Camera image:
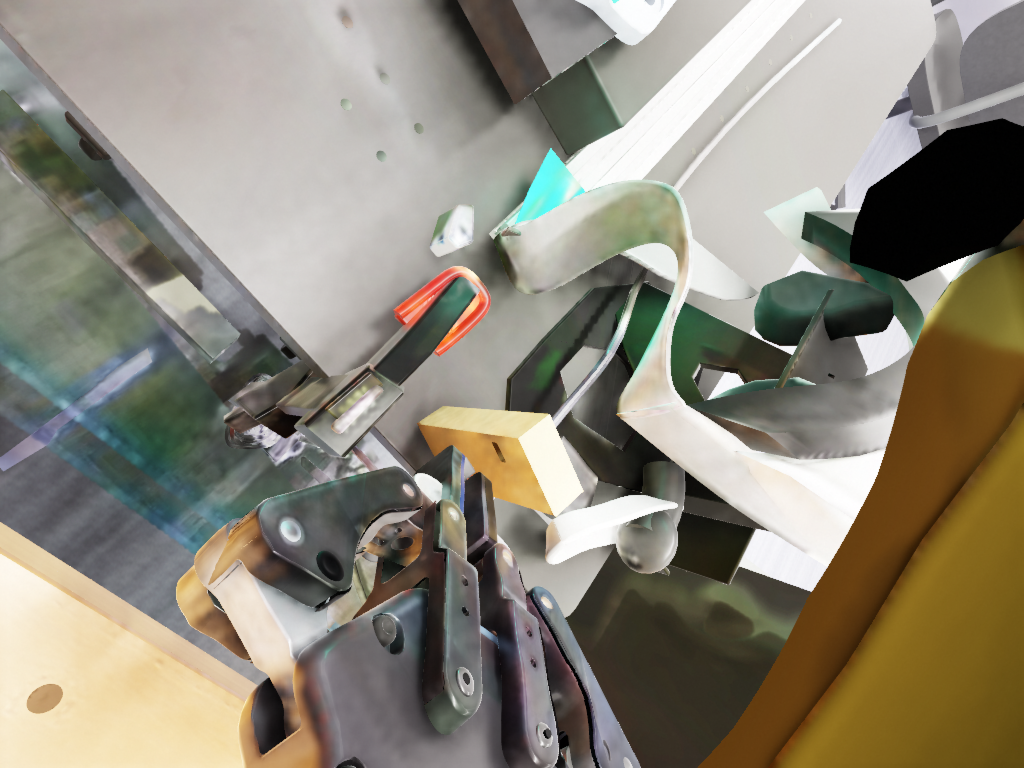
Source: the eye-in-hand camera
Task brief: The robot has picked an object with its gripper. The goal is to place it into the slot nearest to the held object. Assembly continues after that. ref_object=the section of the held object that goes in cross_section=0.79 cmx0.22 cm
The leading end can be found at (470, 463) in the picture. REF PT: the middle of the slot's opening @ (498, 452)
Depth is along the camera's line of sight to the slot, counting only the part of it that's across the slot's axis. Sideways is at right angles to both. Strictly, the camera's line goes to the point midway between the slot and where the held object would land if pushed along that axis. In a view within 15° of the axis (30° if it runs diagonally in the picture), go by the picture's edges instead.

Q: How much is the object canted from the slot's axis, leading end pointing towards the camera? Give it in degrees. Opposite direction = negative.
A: +8.3

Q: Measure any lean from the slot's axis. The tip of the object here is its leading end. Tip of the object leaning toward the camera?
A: Yes

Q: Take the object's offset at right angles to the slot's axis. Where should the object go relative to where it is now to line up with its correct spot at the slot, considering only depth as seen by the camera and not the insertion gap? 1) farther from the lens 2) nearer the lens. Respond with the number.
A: 2
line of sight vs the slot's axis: 64.7 deg
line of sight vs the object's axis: 76.2 deg
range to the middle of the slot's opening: 21.1 cm

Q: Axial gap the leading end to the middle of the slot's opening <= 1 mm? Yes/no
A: no
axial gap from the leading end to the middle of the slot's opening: 9.1 mm
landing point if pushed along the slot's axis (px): (487, 451)
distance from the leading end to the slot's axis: 8.8 mm
